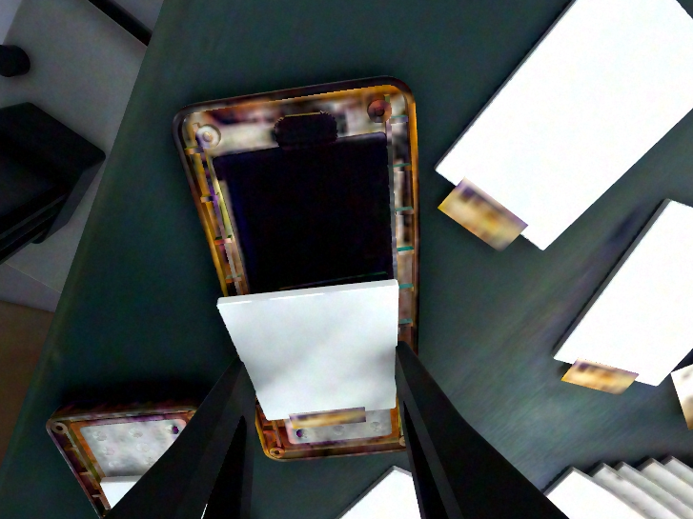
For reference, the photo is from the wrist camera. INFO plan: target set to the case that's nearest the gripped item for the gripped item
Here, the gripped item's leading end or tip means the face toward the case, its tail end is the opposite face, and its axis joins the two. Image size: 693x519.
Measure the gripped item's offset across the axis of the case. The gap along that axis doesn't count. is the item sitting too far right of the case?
no
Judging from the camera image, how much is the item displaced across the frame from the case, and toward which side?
1.2 mm toward the left
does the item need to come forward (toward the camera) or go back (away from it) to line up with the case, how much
forward, 7.2 mm
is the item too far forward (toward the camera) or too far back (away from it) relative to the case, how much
too far back, 7.2 mm
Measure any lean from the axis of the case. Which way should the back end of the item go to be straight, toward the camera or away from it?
Toward the camera, by 15°.
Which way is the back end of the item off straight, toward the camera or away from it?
Away from the camera, by 15°.
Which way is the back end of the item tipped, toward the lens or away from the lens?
Away from the lens
